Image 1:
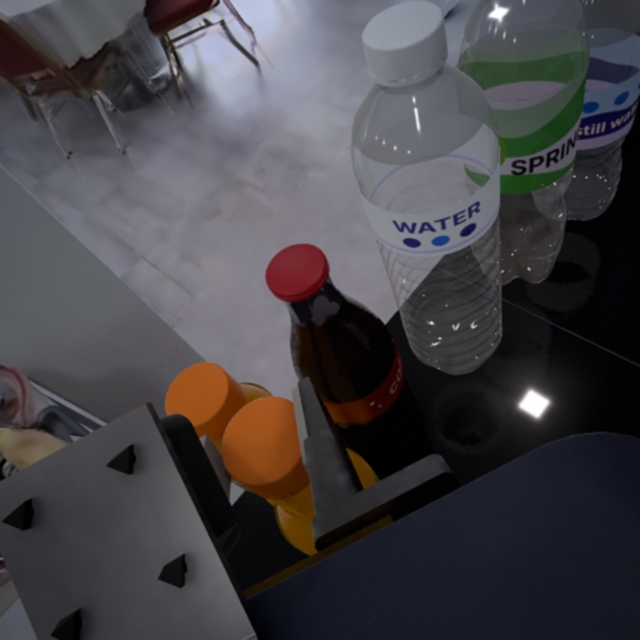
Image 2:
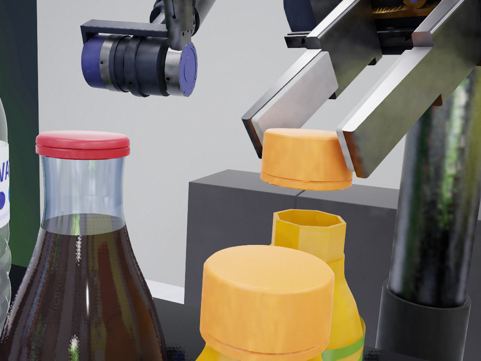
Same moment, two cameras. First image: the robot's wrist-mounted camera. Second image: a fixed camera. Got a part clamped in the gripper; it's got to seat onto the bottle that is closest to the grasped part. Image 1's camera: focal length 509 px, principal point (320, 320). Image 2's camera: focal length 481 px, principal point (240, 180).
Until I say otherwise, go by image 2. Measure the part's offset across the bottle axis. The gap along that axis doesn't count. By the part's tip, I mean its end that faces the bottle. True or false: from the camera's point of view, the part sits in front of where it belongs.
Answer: True
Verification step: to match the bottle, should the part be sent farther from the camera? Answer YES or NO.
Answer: YES
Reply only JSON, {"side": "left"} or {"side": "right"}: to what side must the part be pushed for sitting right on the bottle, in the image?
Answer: {"side": "right"}
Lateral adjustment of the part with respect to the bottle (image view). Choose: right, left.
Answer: Right
